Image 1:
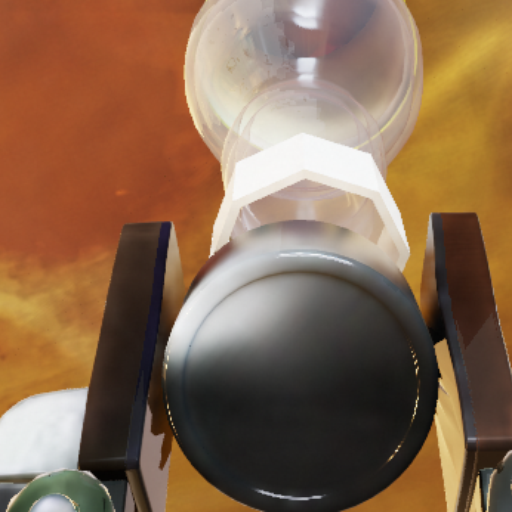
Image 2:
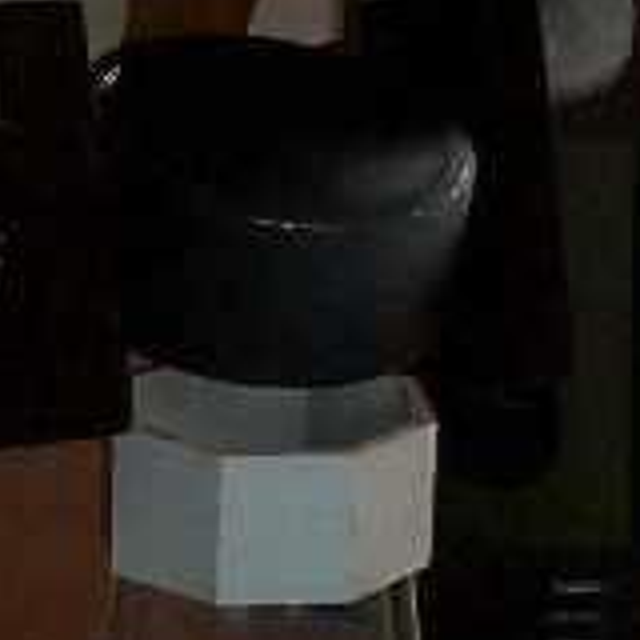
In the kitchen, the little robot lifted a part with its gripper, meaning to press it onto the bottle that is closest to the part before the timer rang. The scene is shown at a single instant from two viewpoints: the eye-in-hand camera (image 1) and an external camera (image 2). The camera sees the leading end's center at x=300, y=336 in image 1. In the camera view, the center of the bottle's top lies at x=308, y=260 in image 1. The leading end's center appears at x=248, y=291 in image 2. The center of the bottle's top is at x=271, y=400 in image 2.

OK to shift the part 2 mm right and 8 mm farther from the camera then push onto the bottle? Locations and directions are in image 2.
Not yet. That move goes the wrong way. Swing the part's tail end 6 degrees left and 12 degrees farther from the camera, pivoting on its leading end. Move the part 2 mm right and 8 mm closer to the camera. Then push it straight on.
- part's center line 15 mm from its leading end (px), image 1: x=301, y=379
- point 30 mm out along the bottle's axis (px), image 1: x=314, y=388
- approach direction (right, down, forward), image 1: [-0.06, -0.34, 0.94]
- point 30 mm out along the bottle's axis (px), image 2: x=285, y=72
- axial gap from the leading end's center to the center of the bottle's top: 8 mm
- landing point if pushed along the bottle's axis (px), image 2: x=245, y=371
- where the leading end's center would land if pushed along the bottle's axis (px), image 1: x=299, y=307
